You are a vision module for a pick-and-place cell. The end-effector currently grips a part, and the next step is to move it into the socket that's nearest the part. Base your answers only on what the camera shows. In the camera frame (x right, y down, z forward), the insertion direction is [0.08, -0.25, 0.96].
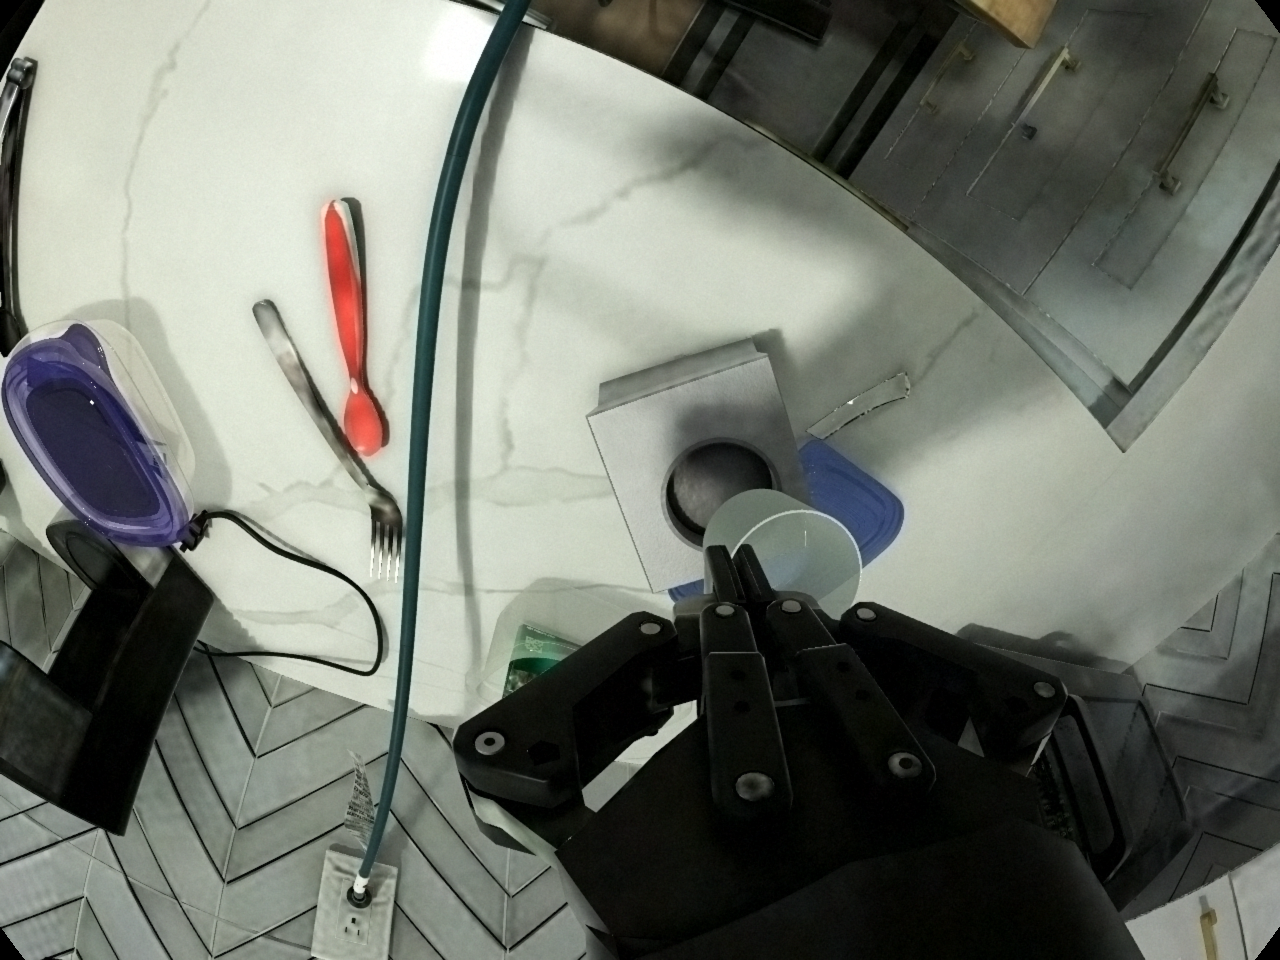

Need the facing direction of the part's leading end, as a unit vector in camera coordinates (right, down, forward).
[-0.05, -0.15, 0.99]
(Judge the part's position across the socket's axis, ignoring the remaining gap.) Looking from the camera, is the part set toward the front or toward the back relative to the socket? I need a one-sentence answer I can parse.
It is set toward the back.
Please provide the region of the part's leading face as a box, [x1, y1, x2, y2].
[702, 488, 809, 595]
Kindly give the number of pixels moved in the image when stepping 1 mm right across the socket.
2.4
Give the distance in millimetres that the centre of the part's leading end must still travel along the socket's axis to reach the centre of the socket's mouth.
14.1 mm
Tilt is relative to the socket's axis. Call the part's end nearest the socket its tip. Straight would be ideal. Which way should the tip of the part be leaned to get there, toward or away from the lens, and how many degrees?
Toward the lens, 3°
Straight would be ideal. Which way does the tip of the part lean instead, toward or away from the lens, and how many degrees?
Away from the lens, 3°
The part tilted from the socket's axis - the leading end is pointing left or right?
left
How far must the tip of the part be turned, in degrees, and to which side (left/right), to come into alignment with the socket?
9 degrees, right
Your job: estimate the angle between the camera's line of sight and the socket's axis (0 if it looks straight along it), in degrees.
17°
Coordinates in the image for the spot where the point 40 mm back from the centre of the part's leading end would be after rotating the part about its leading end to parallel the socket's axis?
(772, 587)
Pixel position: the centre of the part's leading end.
(757, 543)
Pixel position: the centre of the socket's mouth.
(721, 497)
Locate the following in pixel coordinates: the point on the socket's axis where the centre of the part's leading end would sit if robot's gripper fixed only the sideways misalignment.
(724, 508)
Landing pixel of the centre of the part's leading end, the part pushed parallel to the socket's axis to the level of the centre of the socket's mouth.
(753, 531)
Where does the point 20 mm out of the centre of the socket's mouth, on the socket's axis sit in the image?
(725, 513)
